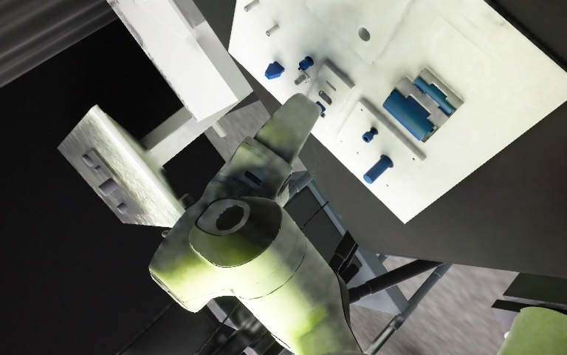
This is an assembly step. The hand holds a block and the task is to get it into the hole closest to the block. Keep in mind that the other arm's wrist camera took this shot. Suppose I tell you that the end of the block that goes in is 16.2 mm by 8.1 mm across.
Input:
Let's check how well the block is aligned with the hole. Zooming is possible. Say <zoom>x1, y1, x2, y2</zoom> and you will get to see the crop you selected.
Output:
<zoom>270, 50, 370, 150</zoom>
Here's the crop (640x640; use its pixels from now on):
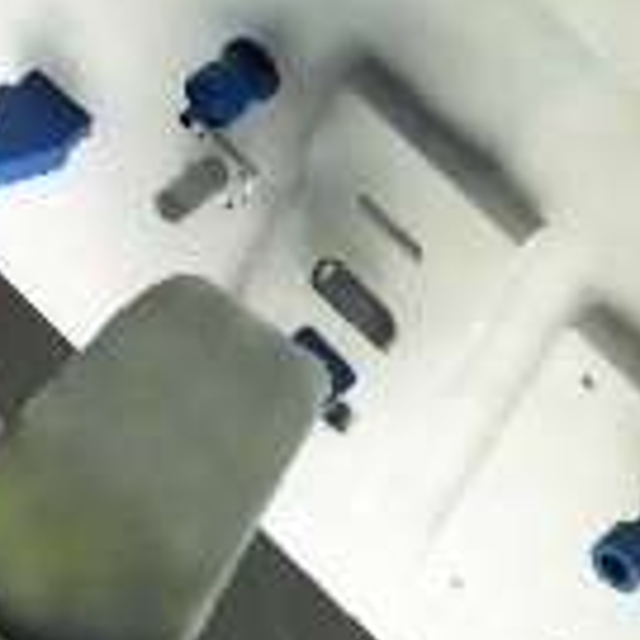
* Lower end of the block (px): [327, 357]
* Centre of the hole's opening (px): [355, 303]
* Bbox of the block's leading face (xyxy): [294, 320, 360, 393]
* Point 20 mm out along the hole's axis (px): [292, 356]
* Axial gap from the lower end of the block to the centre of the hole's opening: 13.5 mm
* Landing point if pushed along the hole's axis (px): [369, 321]

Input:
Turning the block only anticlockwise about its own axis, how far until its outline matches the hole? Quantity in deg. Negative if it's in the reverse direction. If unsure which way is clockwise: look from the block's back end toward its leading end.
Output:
7.2

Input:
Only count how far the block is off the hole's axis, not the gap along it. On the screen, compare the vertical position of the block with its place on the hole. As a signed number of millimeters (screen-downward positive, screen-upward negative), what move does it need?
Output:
-4.8 mm

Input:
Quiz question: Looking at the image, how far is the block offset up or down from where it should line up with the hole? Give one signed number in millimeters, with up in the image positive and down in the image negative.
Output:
-4.8 mm
